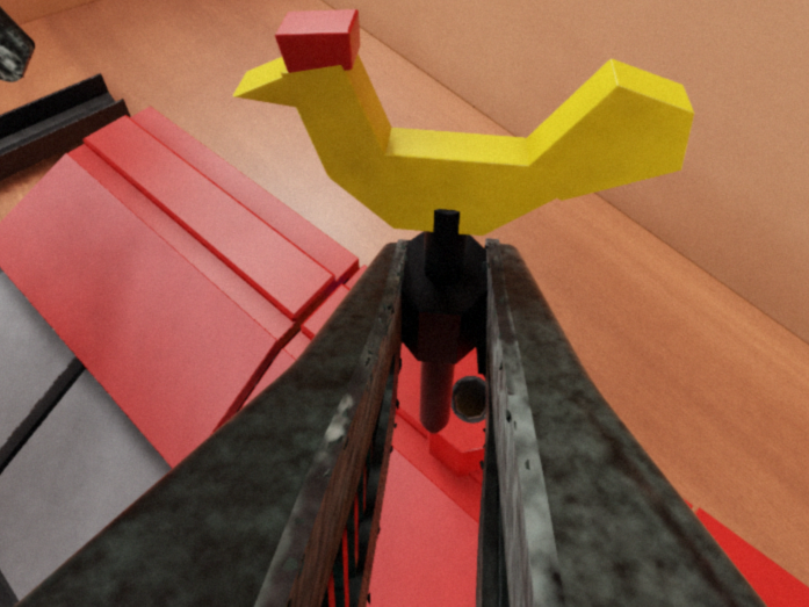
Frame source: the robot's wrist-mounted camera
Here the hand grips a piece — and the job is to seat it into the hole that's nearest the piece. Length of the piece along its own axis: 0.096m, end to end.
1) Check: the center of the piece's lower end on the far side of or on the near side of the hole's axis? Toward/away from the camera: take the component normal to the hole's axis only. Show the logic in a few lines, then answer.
Lower end at [433, 427], hole at [471, 398]
Gap along the axis ≈ 25.9 mm
Pushed straight in, it lands at [431, 473]
Its miss has a component of 79.9 px to the near side
Scale that way ≈ 4.74 px/mm
Offset = 79.9 / 4.74 = 16.9 mm
=> near side

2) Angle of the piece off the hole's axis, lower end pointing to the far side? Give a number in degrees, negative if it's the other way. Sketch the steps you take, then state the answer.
If it were straight, the piece would be seen about 20° from end-on
It's seen about 21° from end-on
Its tail end leans 21 - 20 = 1° to the far side, so its lower end points to the near side
=> -1
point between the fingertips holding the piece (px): [443, 277]
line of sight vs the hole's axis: 22°
